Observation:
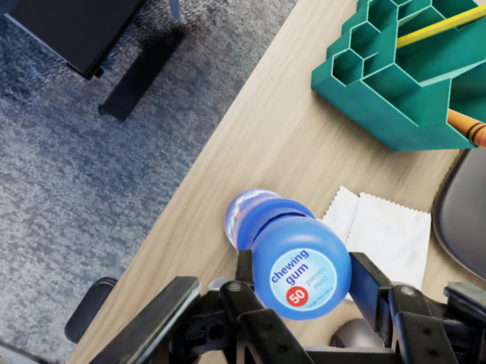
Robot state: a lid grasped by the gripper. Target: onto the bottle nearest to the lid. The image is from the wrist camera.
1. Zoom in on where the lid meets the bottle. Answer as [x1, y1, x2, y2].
[240, 200, 390, 350]
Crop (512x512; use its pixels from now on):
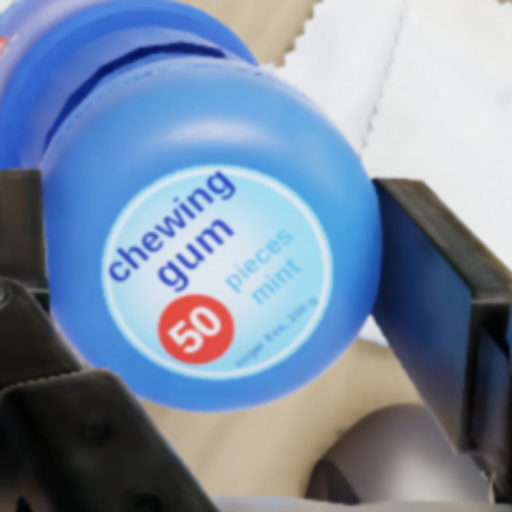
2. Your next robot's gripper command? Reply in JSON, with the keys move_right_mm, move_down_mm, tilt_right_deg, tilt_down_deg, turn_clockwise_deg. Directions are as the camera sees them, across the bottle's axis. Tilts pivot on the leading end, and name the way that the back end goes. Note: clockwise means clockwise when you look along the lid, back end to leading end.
{"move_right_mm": -1.3, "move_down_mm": -4.7, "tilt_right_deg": 12, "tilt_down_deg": -5, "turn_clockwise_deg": 0}
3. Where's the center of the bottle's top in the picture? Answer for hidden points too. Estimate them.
(175, 175)
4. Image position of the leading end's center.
(195, 214)
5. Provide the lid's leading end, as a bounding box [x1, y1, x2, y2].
[33, 56, 361, 365]
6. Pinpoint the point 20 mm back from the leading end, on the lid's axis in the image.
(214, 272)
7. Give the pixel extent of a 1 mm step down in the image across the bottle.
5.7
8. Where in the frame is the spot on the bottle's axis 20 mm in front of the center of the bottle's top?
(218, 215)
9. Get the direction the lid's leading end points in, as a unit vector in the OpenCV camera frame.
[0.04, -0.16, 0.99]
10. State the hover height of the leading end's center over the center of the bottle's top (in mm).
7 mm
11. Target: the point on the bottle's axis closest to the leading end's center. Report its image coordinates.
(188, 187)
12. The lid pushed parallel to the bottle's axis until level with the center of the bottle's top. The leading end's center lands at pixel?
(182, 201)
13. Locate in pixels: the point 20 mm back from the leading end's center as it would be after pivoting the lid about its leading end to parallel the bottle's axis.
(243, 261)
